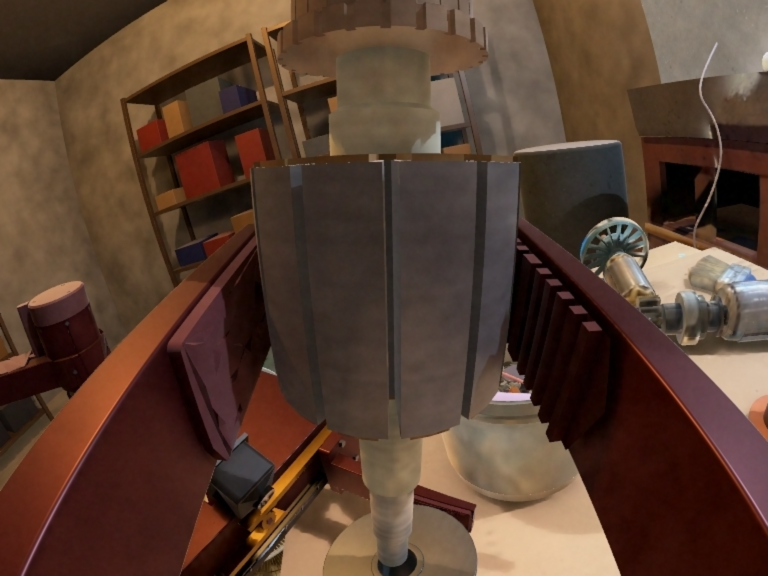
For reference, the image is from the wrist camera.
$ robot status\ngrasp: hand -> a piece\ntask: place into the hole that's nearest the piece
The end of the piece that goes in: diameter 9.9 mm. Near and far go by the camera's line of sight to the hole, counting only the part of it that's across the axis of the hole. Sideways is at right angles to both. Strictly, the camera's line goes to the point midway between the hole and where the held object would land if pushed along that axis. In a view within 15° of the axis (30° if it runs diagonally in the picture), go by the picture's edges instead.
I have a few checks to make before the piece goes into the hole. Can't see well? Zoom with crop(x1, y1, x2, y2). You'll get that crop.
crop(320, 466, 430, 576)
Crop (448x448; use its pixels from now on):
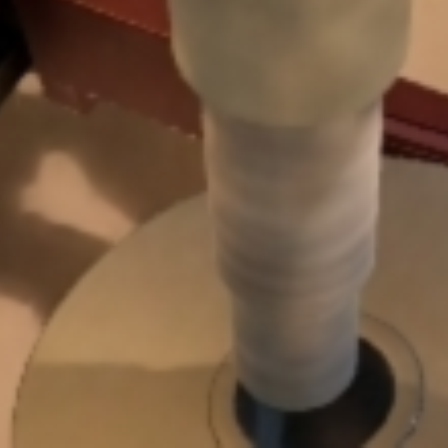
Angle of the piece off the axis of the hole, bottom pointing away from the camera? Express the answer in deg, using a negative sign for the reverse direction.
+4
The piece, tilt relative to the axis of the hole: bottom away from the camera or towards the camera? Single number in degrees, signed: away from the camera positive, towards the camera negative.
+4
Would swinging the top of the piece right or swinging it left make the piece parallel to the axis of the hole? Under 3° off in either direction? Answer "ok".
Left
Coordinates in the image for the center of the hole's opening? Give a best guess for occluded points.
[314, 394]
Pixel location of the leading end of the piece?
[296, 366]
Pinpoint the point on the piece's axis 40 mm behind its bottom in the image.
[291, 84]
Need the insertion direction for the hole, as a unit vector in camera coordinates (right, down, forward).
[0.23, 0.91, 0.34]
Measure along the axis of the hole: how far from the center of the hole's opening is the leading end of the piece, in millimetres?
5.7 mm
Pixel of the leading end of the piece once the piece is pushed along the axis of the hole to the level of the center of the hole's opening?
[310, 394]
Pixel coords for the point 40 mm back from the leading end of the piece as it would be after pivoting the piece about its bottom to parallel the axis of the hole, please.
[164, 91]
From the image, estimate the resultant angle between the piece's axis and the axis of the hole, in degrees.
12°
